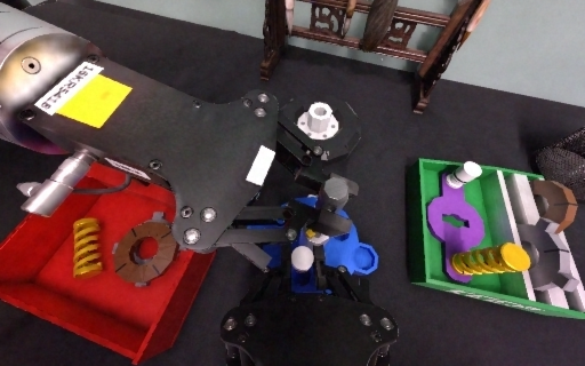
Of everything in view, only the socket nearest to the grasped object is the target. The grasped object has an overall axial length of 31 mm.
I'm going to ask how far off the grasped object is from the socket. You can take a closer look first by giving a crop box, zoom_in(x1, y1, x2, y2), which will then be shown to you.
zoom_in(250, 210, 370, 330)
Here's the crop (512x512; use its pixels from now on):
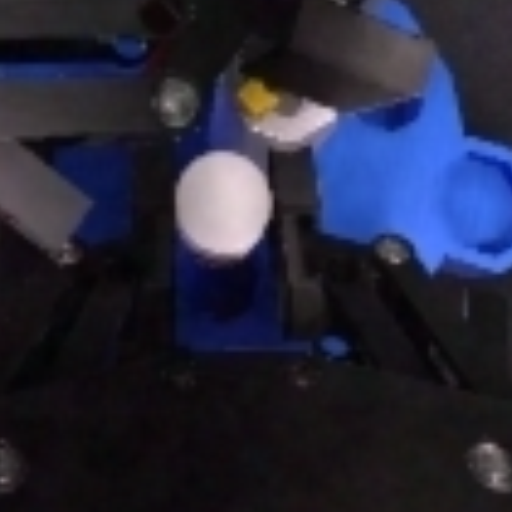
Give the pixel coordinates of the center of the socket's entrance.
(221, 275)
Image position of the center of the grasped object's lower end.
(217, 222)
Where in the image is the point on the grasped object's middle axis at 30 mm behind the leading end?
(223, 201)
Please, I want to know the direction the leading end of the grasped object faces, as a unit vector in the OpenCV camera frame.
[0.00, 0.47, 0.88]
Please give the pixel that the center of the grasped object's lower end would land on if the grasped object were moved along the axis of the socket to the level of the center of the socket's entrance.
(214, 228)
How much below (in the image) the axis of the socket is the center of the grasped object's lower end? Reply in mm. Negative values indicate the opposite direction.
-9.9
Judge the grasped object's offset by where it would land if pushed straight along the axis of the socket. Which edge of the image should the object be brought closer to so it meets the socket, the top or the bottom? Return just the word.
bottom
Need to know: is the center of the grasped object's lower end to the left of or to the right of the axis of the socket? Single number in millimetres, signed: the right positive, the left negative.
-1.5
